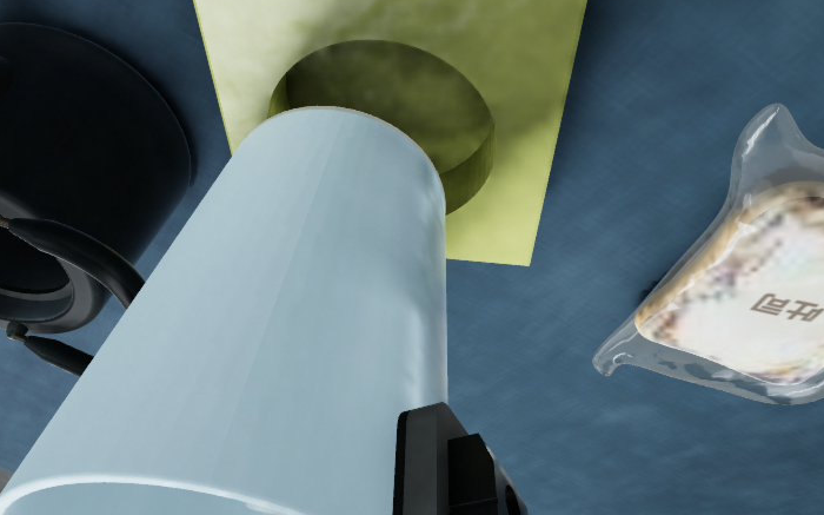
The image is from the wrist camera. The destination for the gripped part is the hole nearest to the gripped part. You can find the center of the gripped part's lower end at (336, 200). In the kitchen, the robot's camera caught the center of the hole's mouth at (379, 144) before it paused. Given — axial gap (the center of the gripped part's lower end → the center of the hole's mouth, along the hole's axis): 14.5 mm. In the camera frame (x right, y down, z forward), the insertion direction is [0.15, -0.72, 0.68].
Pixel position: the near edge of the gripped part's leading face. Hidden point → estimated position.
(358, 109)

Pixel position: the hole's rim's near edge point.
(407, 44)

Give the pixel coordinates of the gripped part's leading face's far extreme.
(319, 273)

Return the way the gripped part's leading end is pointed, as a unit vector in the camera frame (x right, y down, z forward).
[0.14, -0.66, 0.74]

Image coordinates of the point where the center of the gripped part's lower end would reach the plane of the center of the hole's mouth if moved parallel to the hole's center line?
(345, 168)

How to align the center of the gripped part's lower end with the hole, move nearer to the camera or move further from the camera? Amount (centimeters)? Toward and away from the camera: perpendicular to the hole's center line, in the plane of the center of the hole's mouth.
nearer, 1.21 cm

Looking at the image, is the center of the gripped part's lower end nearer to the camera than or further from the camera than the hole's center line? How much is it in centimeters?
further, 1.21 cm

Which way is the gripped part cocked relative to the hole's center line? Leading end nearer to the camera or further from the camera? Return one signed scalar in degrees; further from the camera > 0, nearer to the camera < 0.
5

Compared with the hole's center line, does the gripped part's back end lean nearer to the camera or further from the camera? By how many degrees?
nearer, 5°
